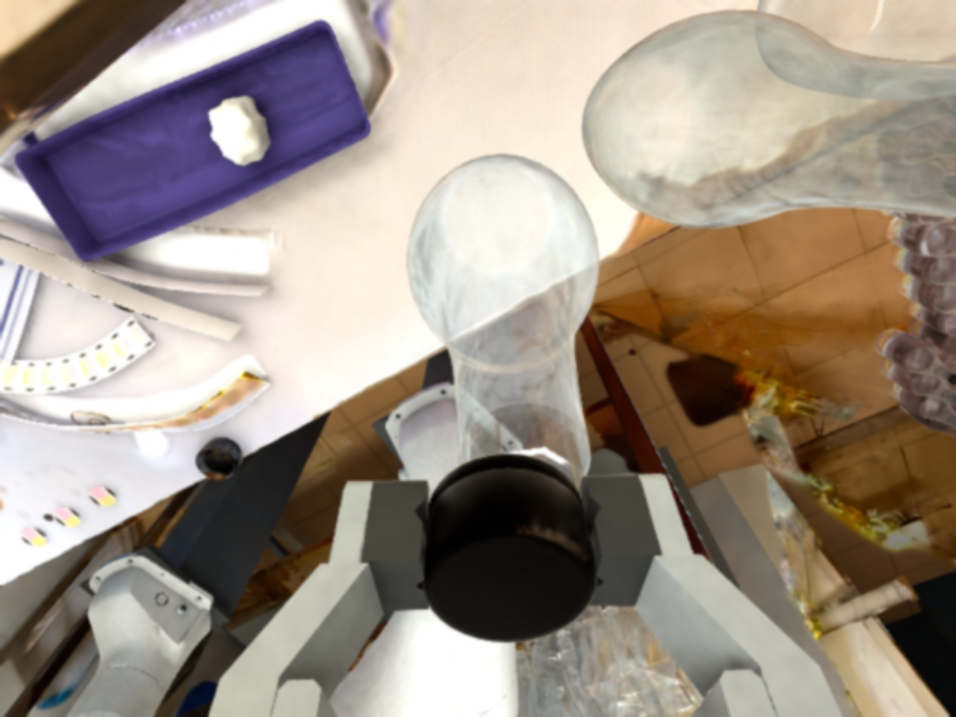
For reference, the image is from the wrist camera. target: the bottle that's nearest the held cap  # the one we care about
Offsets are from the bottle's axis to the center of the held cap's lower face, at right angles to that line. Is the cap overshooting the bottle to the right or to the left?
left
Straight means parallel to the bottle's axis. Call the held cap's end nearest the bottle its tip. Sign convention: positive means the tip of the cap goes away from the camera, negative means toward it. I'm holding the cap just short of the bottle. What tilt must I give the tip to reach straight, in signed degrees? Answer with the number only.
3
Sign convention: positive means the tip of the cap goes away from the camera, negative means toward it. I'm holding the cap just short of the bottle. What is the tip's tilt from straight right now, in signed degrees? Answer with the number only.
-3
